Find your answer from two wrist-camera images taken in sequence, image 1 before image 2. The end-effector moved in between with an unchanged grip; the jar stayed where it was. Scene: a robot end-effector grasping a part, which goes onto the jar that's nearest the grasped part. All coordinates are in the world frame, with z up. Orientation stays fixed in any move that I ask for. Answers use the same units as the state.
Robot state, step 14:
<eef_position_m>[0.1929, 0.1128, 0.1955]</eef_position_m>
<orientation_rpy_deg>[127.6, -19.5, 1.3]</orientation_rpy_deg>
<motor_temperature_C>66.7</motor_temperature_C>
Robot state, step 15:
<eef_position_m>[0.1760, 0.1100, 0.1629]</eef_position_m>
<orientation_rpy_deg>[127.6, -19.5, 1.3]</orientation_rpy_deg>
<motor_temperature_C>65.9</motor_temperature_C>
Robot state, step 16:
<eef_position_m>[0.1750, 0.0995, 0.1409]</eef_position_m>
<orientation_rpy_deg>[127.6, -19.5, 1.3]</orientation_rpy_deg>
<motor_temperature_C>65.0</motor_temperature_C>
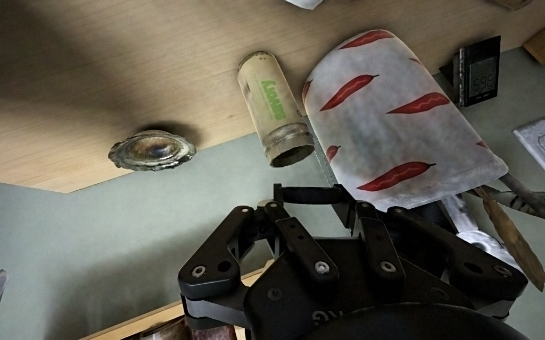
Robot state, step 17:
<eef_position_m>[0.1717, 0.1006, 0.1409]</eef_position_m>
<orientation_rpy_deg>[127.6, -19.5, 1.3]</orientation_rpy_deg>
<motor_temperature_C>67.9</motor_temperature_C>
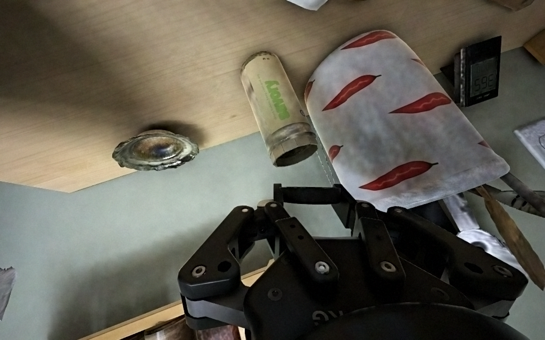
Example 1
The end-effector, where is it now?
[0.1717, 0.1006, 0.1409]

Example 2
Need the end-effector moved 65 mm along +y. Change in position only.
[0.0000, 0.0650, 0.0000]

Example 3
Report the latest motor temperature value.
67.9 C

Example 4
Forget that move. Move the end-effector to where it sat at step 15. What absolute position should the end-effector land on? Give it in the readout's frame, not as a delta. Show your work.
Now at [0.1717, 0.1006, 0.1409]
Move by [0.0043, 0.0094, 0.0220]
x: 0.1717 + 0.0043 = 0.1760
y: 0.1006 + 0.0094 = 0.1100
z: 0.1409 + 0.0220 = 0.1629
Answer: [0.1760, 0.1100, 0.1629]
